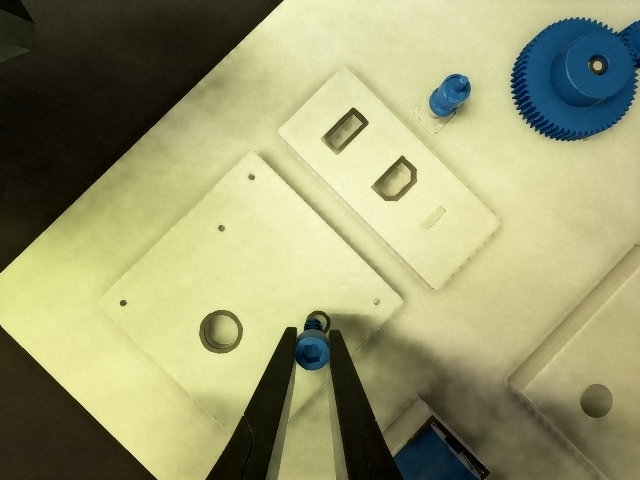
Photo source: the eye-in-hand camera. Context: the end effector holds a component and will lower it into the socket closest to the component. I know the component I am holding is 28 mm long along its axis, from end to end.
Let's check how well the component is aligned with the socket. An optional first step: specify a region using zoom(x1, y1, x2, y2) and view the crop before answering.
zoom(260, 270, 360, 370)
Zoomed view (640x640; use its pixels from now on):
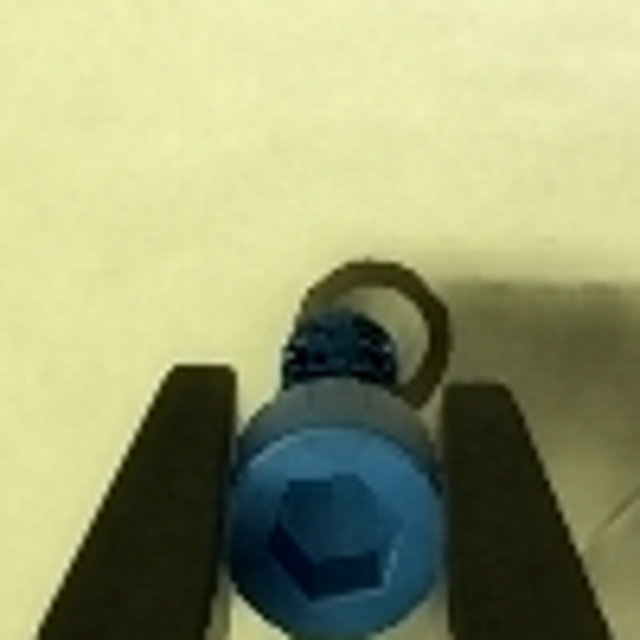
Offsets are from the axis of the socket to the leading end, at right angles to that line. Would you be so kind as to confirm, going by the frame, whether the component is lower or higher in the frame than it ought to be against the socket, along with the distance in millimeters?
Higher, 2.8 mm
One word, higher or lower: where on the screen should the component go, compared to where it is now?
lower
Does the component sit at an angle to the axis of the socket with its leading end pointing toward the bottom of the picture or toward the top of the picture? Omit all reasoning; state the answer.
Up
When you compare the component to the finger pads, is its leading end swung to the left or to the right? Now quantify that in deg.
0°
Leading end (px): (340, 364)
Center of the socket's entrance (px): (372, 341)
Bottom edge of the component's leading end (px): (340, 422)
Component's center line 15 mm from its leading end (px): (337, 446)
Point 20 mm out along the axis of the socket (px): (378, 414)
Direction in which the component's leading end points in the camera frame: [-0.01, -0.07, 1.00]
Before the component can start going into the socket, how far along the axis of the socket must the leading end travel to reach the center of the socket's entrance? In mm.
Unclear from nearly end-on: about 7 to 25 mm. A look from the side would help.
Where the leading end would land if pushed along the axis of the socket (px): (338, 306)
